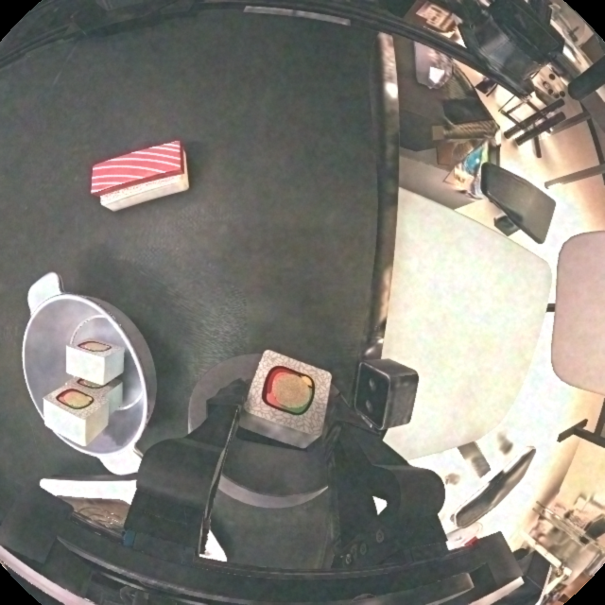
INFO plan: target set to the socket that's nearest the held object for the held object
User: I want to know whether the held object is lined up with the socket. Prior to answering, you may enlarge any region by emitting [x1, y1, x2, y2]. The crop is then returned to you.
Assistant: [210, 340, 360, 490]
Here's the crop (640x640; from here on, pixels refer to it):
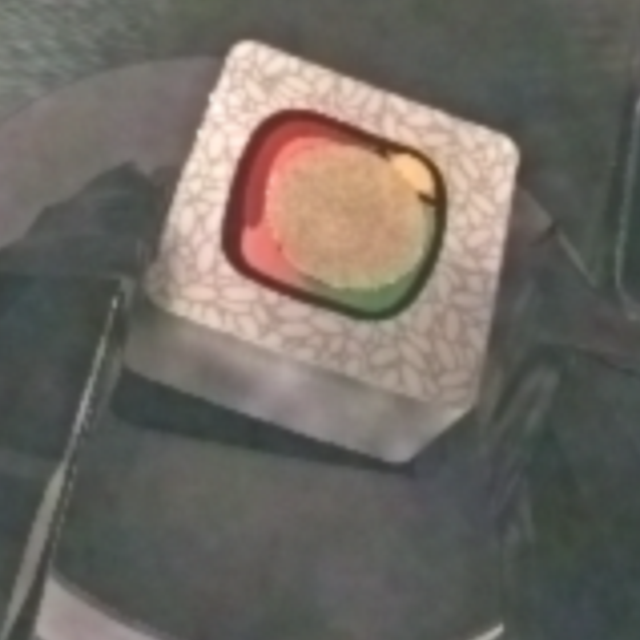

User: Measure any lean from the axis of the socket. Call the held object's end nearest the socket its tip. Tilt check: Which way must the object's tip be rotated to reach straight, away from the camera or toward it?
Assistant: The tip must be rotated 11° toward the camera.

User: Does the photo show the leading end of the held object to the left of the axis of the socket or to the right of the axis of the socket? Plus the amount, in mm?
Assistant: right, 0.2 mm

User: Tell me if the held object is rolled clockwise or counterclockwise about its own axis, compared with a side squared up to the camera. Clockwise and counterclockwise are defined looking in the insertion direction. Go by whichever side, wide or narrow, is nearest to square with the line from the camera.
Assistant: counterclockwise

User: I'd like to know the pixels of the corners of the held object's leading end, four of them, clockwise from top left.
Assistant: (205, 123), (465, 219), (411, 469), (110, 365)

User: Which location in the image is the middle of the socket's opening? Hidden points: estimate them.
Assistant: (288, 315)

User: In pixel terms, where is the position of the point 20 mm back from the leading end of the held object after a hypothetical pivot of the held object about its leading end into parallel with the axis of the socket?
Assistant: (345, 192)

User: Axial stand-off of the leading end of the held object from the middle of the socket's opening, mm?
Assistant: 5.6 mm

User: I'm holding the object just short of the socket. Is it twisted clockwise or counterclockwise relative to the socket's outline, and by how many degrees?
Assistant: Clockwise, 9 degrees.

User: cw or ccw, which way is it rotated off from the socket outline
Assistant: cw

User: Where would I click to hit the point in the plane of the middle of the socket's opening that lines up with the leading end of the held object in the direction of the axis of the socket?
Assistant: (290, 315)

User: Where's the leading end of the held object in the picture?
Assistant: (301, 290)

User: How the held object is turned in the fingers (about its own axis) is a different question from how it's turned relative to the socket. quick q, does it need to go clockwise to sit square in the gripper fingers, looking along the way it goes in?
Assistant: no
